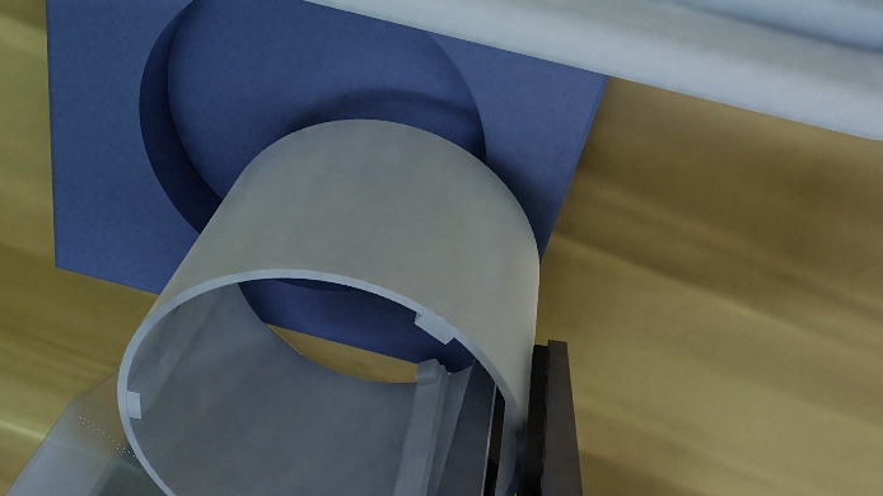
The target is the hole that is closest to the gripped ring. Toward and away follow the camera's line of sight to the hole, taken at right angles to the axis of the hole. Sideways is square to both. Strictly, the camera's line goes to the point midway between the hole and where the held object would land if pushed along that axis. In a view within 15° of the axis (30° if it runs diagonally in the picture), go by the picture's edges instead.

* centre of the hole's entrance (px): (312, 150)
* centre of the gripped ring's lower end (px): (379, 267)
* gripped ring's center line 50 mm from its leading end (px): (334, 398)
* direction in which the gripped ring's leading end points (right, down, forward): [0.09, -0.56, 0.82]
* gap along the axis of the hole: 2.7 mm
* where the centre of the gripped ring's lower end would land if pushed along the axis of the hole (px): (381, 261)
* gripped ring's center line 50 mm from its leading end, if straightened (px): (331, 401)
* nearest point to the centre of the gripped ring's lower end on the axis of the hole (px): (309, 155)

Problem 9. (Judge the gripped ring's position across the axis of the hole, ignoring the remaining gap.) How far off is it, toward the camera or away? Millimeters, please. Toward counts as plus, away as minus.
-22.2 mm

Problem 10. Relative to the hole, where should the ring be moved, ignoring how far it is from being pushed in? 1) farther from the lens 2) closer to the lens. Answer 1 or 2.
2

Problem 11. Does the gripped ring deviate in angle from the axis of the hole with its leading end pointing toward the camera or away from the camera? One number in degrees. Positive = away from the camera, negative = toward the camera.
1
